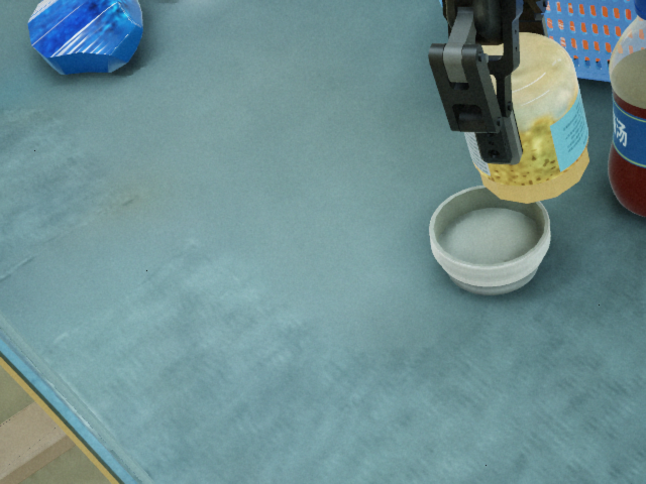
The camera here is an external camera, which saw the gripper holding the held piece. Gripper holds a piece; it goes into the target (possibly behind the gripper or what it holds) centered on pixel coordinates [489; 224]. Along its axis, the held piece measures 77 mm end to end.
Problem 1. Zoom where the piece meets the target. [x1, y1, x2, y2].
[306, 0, 646, 340]
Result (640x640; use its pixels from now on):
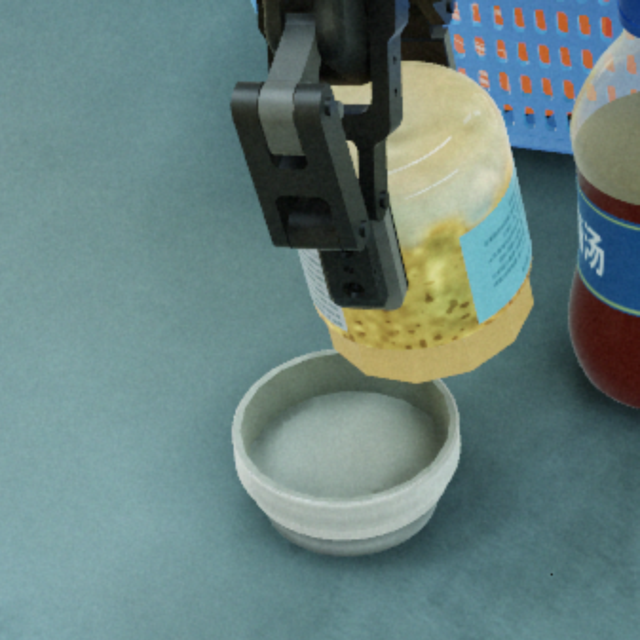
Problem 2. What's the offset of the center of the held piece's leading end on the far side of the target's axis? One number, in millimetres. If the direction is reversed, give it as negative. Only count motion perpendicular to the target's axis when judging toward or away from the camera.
15
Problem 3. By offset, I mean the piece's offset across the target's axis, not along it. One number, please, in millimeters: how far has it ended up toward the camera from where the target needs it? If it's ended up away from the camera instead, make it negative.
-15 mm
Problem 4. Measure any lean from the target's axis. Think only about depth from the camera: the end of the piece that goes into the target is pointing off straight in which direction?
Away from the camera
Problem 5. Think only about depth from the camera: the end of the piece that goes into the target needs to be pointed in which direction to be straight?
Toward the camera
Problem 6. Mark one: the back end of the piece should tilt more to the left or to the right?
right
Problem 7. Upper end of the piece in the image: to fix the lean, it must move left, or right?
right
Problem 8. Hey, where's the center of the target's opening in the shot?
(345, 423)
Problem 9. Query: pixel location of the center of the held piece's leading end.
(429, 307)
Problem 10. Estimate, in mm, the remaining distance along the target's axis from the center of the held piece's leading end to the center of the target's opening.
32 mm
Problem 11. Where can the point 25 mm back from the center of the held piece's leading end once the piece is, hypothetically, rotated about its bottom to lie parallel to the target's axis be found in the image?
(426, 245)
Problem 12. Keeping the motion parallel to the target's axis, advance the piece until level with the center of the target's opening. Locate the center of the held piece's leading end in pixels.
(434, 384)
